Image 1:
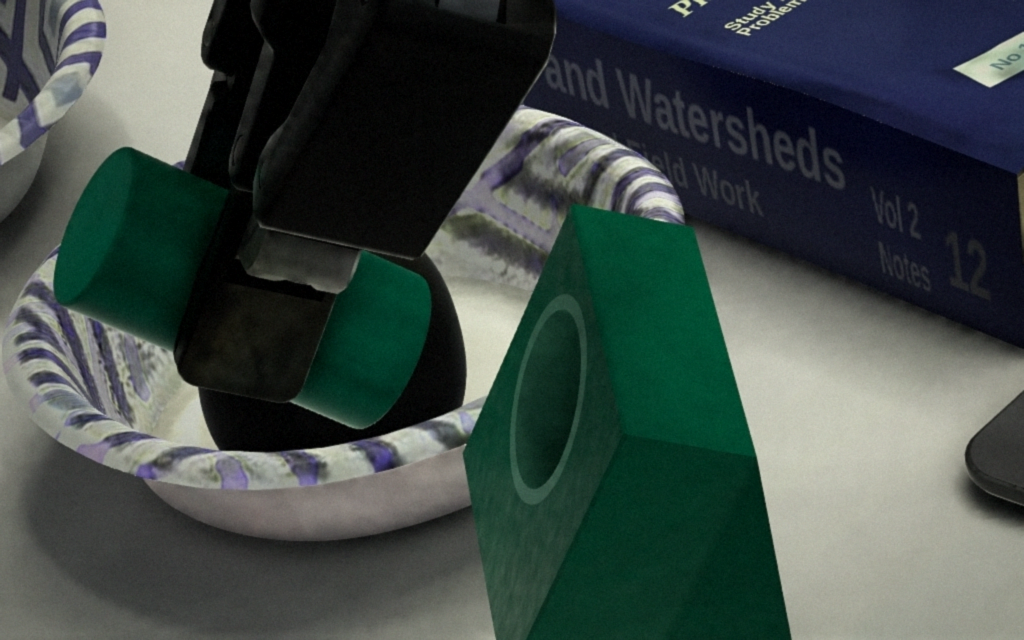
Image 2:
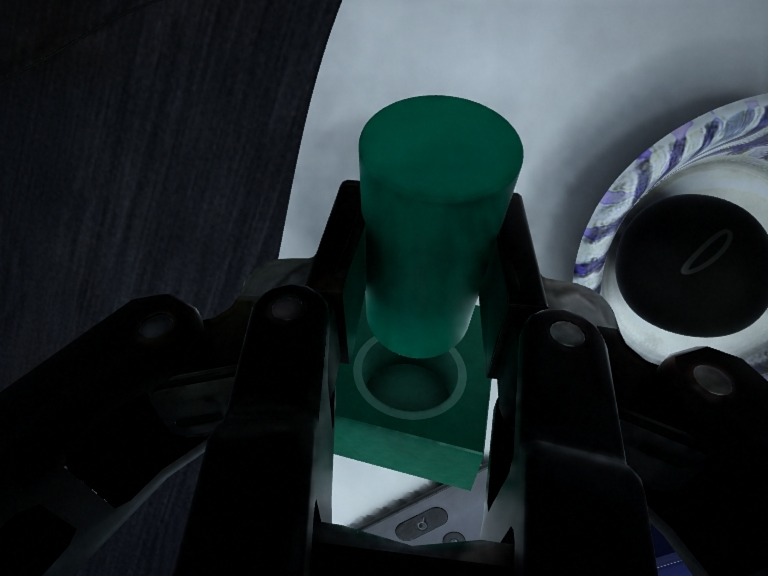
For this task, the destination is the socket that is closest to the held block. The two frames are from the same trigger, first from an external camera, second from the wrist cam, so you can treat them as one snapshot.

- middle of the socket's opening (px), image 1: (547, 399)
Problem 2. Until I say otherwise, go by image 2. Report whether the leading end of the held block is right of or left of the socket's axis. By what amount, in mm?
0 mm
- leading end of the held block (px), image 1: (388, 352)
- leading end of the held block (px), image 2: (417, 312)
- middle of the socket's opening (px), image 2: (409, 369)
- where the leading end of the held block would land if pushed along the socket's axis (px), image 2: (410, 377)
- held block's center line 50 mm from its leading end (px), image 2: (436, 175)
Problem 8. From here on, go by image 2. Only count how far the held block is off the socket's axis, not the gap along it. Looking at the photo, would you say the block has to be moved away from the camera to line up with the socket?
Yes
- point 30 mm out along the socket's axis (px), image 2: (417, 304)
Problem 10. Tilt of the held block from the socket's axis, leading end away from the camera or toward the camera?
away
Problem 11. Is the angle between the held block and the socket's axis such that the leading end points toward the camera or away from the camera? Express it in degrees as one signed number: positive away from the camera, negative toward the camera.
14
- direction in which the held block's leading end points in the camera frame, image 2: [-0.01, 0.56, 0.83]
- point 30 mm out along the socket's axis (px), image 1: (386, 370)
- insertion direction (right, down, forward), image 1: [0.94, 0.17, 0.31]
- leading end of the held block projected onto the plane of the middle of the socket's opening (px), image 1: (553, 381)
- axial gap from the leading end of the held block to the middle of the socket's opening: 31 mm
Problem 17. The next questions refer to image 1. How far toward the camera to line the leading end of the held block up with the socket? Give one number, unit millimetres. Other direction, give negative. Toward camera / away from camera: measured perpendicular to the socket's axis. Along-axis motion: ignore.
-1
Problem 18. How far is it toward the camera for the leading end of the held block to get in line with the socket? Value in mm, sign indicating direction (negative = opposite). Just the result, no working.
-1
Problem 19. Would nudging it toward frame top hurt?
Yes
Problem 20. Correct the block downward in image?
Yes
